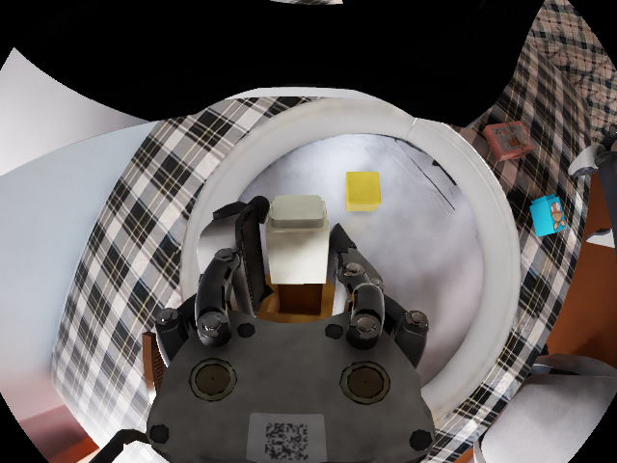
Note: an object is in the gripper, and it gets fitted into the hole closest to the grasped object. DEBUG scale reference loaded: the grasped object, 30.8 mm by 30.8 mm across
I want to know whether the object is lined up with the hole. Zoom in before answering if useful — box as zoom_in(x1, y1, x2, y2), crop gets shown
zoom_in(210, 130, 410, 330)
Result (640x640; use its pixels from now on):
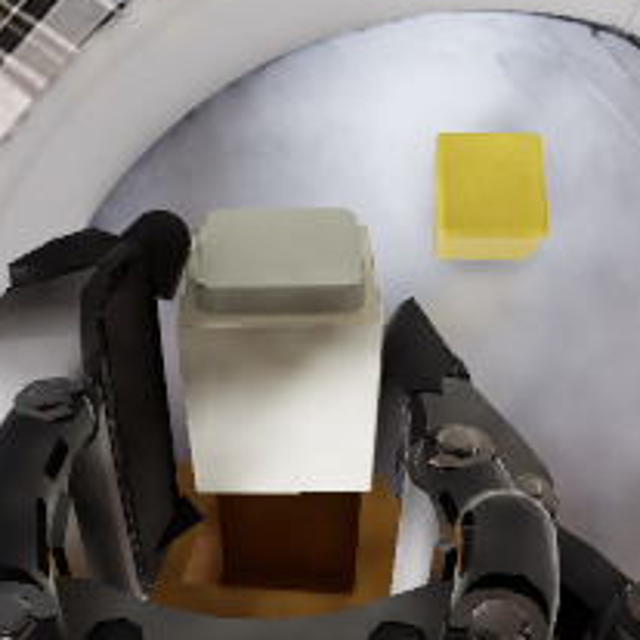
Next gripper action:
Tilt the object's back end 11.7 degrees further from the camera, pivoting on its leading end. Roll it 7.2 degrees clockwise, as seen from its back end. Move the object 2.1 mm to the left. Then push it straight in.
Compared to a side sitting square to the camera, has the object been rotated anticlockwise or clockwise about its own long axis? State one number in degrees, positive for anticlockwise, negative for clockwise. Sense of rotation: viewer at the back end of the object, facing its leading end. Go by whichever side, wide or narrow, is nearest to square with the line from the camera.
-1.0
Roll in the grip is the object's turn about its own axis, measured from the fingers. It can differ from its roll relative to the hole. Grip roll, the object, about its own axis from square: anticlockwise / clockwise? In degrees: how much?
anticlockwise, 0.4 degrees
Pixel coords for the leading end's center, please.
(284,433)
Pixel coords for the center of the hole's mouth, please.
(277,535)
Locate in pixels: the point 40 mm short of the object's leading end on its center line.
(280,249)
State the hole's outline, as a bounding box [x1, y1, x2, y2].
[181, 484, 361, 594]
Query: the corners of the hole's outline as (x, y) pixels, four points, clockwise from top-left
(215,484), (361,492), (353,594), (181,582)
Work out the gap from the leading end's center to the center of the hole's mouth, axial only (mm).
25.5 mm
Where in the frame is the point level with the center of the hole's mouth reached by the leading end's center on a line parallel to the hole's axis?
(287,536)
